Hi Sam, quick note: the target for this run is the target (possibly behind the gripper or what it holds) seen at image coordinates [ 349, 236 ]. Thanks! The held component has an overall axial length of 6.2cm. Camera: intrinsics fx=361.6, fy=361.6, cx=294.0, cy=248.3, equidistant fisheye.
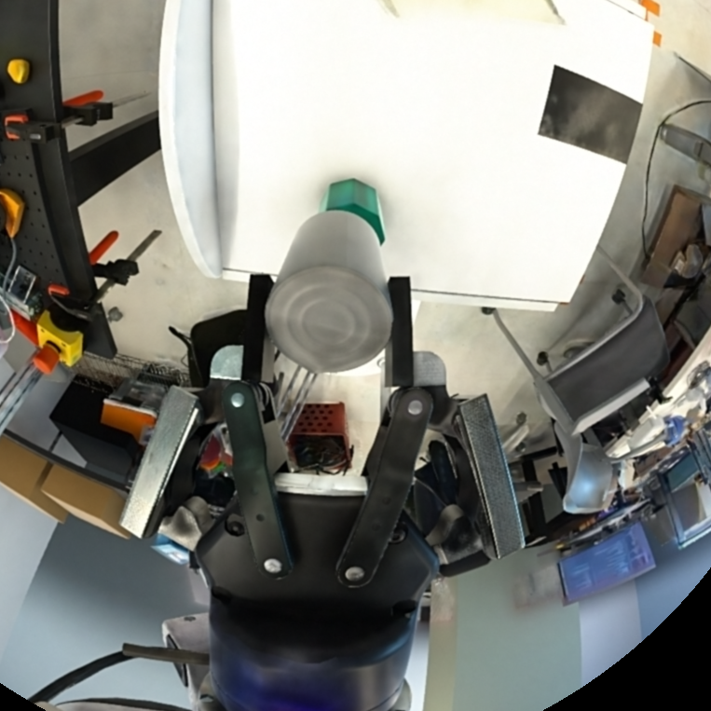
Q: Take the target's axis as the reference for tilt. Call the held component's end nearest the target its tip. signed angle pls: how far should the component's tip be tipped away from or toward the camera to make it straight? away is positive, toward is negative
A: -9.3°
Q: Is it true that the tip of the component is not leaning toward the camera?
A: Yes
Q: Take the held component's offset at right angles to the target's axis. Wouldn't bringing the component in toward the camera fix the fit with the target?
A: No
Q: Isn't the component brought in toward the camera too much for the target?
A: Yes
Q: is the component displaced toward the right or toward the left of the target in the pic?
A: toward the left
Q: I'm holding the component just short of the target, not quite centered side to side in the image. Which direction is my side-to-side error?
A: Leftward.
